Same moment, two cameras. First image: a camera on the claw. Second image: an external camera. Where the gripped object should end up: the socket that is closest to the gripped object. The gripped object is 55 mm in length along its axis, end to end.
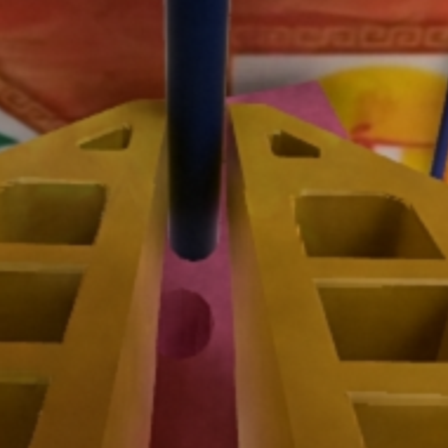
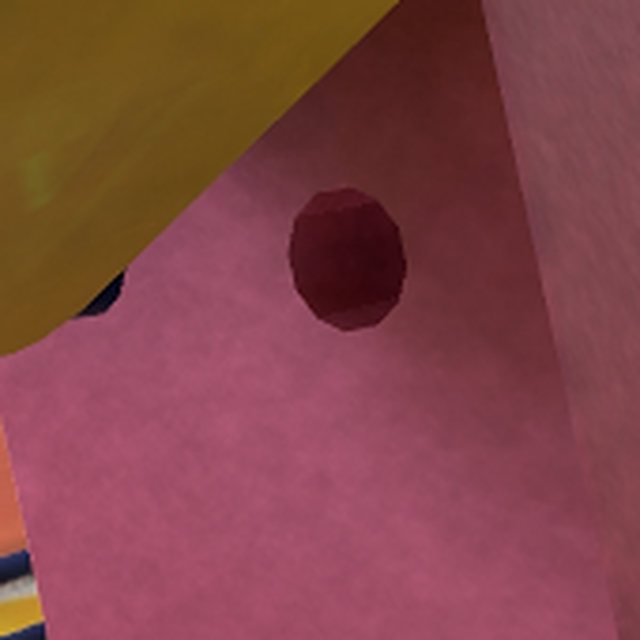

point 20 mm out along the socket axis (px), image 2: (159, 300)
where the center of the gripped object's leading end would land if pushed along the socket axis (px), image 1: (192, 342)
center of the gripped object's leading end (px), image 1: (193, 238)
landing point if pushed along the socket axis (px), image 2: (324, 218)
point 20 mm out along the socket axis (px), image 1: (180, 238)
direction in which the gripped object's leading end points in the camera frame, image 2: [0.68, -0.08, 0.73]
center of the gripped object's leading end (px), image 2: (91, 262)
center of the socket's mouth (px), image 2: (345, 259)
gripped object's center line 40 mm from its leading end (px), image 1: (196, 21)
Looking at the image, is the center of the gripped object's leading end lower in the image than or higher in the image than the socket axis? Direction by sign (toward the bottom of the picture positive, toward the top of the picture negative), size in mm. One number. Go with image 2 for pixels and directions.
-3.2
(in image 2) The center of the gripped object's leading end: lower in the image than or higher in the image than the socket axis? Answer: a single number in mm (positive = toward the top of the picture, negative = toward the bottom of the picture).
+3.2
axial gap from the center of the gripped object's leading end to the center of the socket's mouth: 24.2 mm
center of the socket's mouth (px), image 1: (180, 322)
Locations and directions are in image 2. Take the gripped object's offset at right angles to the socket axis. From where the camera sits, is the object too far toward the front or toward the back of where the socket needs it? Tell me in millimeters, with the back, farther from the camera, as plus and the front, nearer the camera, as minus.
+1.1 mm
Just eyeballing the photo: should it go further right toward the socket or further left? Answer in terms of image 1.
It should go further left.
